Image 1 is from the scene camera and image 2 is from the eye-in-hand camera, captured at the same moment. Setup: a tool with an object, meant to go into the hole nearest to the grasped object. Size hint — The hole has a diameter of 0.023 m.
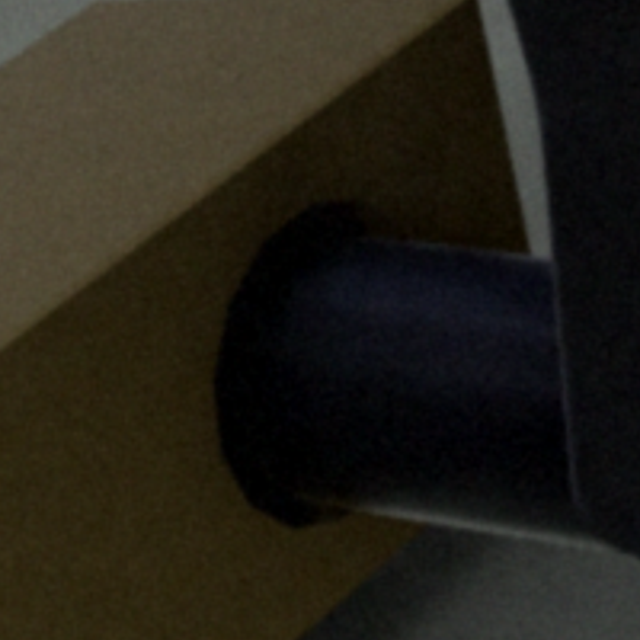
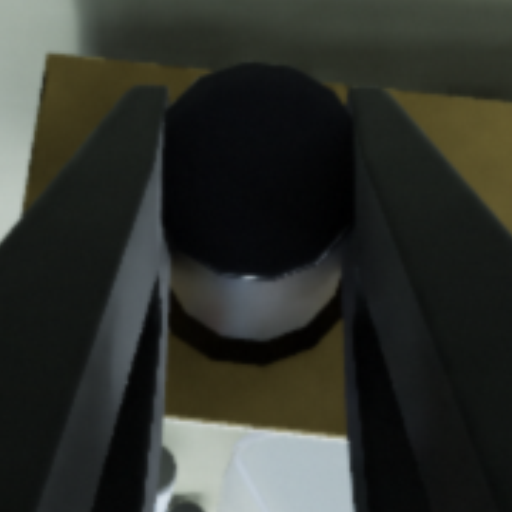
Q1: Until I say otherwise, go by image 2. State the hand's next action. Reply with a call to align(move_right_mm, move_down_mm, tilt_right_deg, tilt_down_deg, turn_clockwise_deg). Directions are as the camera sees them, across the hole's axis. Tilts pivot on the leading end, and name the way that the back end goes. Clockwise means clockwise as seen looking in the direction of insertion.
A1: align(-0.3, 0.0, -1, 0, 0)

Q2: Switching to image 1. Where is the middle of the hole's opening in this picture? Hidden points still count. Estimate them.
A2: (327, 366)

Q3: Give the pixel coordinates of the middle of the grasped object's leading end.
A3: (329, 369)

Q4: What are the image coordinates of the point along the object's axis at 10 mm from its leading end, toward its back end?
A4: (447, 386)

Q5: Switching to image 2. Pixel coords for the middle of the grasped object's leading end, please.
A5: (253, 244)

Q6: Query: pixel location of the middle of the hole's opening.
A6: (250, 245)

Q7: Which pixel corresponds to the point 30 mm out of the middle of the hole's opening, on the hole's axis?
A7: (249, 199)

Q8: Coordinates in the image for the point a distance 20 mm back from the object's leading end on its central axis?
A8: (255, 215)

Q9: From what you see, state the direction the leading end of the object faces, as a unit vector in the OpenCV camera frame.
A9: [-0.01, 0.33, 0.94]

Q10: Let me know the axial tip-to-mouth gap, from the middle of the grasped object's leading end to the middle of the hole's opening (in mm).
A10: 0.3

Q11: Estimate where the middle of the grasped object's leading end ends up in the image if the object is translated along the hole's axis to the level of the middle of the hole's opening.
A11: (253, 245)

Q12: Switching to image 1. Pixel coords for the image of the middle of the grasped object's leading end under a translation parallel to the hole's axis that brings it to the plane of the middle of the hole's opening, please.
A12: (325, 369)
